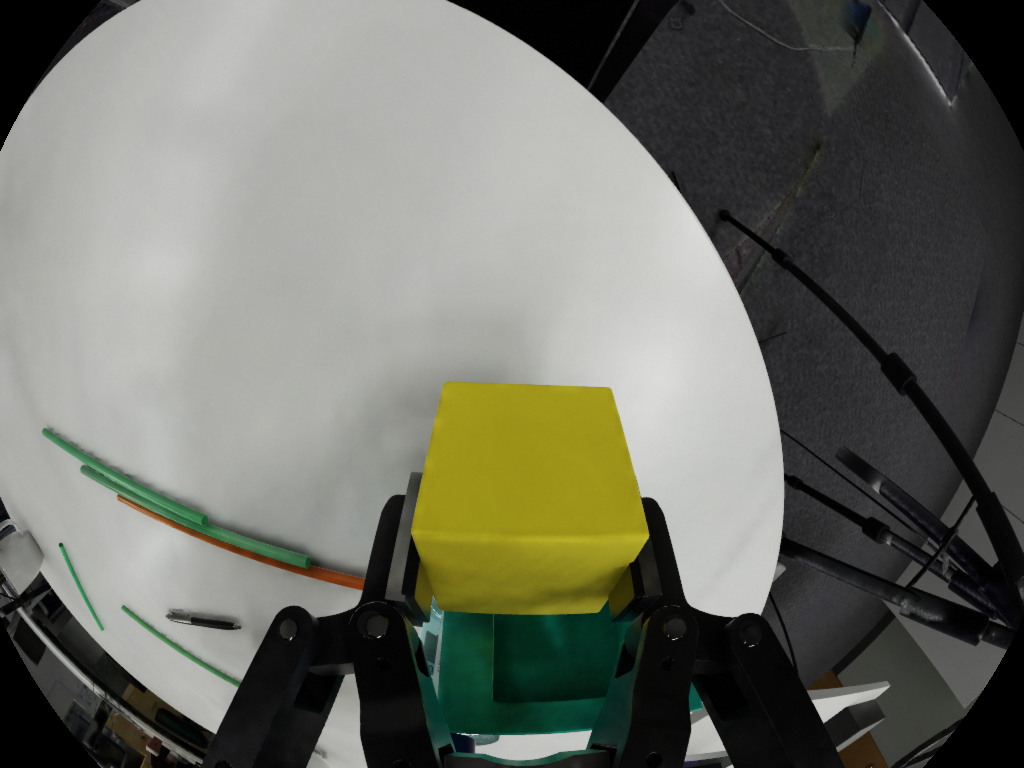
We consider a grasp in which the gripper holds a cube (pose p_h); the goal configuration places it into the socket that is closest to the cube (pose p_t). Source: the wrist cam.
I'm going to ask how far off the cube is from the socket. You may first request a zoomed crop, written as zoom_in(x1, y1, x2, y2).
zoom_in(350, 330, 760, 740)
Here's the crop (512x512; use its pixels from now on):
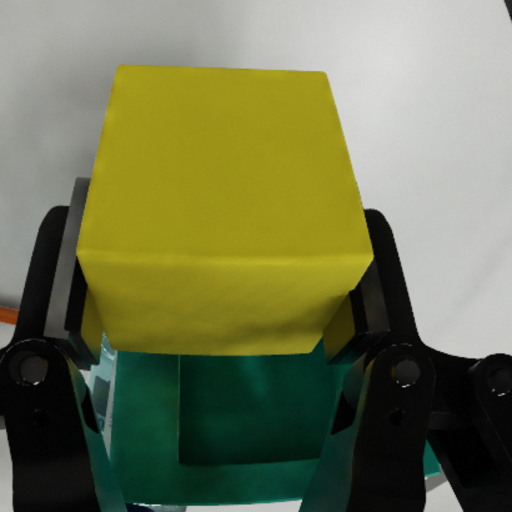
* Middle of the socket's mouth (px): (274,371)
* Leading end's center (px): (212,269)
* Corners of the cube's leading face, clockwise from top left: (130,192), (293,196), (312,354), (109,351)
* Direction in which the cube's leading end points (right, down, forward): [-0.03, 0.79, 0.62]
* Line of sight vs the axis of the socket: 18 degrees
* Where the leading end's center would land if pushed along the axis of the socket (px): (210,286)

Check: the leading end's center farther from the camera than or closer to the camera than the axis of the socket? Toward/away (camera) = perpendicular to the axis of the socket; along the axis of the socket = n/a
Farther

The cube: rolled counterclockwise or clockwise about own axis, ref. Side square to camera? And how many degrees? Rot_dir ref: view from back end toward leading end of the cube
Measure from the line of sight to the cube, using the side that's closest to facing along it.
Counterclockwise, 5 degrees

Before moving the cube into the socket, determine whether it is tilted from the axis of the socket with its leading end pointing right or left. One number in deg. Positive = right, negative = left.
0
